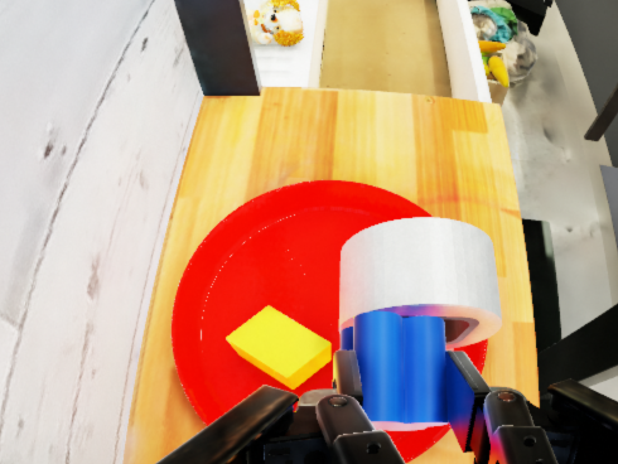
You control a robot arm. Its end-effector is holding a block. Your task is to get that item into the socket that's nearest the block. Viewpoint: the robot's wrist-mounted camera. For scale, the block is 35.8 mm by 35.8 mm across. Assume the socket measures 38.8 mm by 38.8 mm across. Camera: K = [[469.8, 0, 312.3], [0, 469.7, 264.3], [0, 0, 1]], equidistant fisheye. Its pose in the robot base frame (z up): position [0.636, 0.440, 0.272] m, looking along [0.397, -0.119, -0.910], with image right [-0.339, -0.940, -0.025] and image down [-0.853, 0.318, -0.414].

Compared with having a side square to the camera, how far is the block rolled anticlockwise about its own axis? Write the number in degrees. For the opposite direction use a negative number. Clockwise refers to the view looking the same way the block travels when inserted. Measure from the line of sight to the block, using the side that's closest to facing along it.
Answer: -22
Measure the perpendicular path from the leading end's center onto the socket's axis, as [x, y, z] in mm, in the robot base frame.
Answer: [-6.2, -15.3, -23.0]
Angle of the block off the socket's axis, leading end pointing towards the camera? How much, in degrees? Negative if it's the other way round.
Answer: 0
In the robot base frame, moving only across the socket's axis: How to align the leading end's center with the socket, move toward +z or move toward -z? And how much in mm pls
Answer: -z, 23.0 mm
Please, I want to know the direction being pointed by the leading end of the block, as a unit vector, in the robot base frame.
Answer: [0.93, -0.37, -0.01]
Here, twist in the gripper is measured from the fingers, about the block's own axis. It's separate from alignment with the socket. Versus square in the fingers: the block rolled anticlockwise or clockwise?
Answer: clockwise
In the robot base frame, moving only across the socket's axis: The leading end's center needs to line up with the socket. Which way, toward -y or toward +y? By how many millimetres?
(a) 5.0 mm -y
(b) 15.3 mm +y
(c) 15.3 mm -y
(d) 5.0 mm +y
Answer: c
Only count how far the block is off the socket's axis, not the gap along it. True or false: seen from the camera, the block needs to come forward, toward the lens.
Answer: False
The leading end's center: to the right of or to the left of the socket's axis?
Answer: left
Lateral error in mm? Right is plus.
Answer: -12.3 mm
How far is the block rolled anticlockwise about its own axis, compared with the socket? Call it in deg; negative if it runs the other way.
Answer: -13
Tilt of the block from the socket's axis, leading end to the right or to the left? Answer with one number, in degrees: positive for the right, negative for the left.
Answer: 0
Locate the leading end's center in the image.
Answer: [391, 327]
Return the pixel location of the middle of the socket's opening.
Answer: [420, 332]
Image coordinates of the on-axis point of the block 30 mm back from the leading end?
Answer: [391, 403]
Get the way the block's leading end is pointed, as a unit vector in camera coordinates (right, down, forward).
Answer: [0.04, -0.91, 0.42]
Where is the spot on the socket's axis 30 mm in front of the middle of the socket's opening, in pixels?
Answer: [422, 399]
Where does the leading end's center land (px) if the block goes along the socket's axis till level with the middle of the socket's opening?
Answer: [390, 315]
